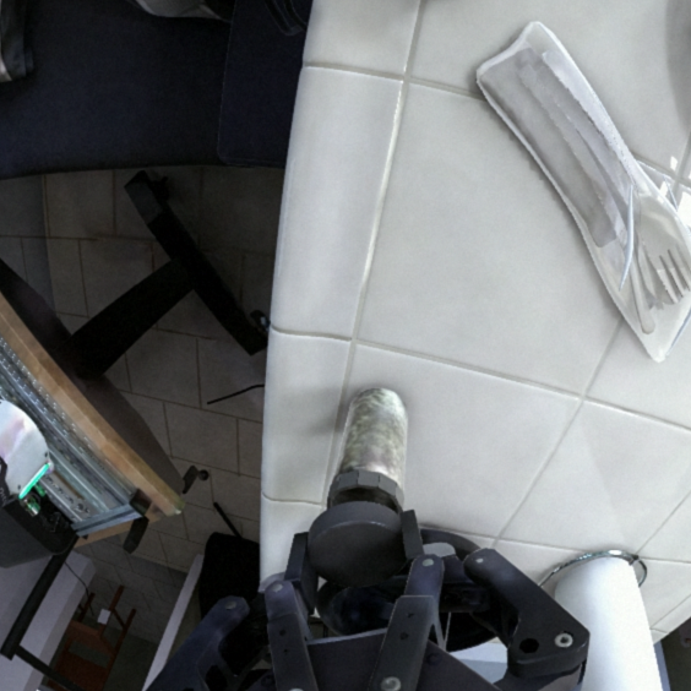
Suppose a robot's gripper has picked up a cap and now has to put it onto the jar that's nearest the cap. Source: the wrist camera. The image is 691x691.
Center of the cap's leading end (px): (357, 536)
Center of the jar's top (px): (363, 512)
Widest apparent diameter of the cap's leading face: 97 px
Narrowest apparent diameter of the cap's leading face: 66 px
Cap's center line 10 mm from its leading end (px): (358, 552)
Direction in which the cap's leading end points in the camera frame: [-0.06, -0.52, 0.85]
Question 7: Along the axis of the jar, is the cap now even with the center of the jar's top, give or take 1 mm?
No
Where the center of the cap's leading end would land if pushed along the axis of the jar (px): (362, 503)
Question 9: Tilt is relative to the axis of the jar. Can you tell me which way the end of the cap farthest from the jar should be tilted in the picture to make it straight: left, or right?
Left
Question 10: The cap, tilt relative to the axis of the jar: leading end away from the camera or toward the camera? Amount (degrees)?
Away, 7°
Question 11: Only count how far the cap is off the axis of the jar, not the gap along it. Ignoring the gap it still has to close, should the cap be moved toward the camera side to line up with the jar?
No
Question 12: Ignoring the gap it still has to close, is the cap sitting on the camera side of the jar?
Yes
